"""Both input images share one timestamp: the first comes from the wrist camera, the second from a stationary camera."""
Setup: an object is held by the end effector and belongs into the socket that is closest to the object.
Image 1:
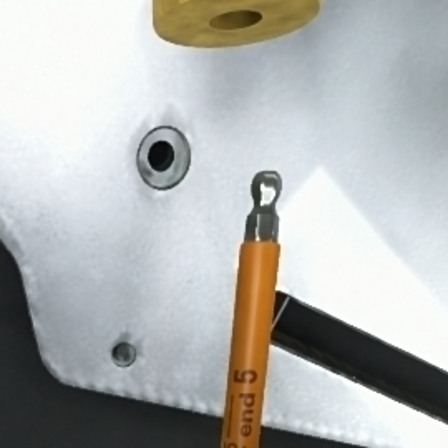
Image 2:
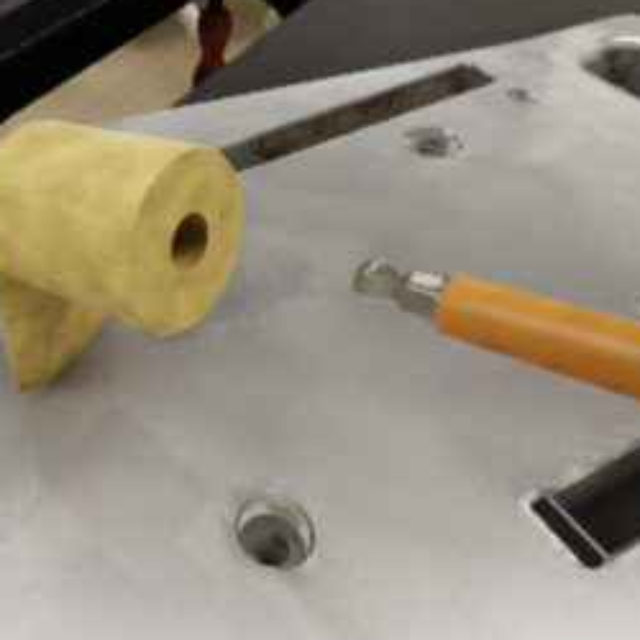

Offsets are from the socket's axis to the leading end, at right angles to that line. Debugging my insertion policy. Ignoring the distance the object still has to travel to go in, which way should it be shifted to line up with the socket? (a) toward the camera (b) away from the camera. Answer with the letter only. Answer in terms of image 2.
a
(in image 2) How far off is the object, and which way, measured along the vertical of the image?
2 mm toward the top
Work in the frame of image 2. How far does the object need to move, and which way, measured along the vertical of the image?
2 mm toward the bottom
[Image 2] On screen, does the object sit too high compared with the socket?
Yes
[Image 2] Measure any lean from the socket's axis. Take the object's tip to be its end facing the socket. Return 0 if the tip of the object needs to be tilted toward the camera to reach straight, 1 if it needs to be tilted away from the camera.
0
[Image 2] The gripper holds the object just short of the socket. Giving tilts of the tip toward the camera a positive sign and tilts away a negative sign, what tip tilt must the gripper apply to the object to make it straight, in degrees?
+5°
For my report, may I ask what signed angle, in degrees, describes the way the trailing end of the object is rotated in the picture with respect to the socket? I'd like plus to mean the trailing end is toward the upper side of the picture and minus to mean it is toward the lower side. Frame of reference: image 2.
-2°
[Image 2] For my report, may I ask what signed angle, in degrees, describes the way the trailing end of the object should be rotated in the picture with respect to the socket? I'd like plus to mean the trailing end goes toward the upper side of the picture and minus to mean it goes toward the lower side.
+2°
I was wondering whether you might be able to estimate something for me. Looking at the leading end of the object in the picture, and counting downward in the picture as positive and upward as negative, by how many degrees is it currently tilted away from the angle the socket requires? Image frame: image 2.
-2°
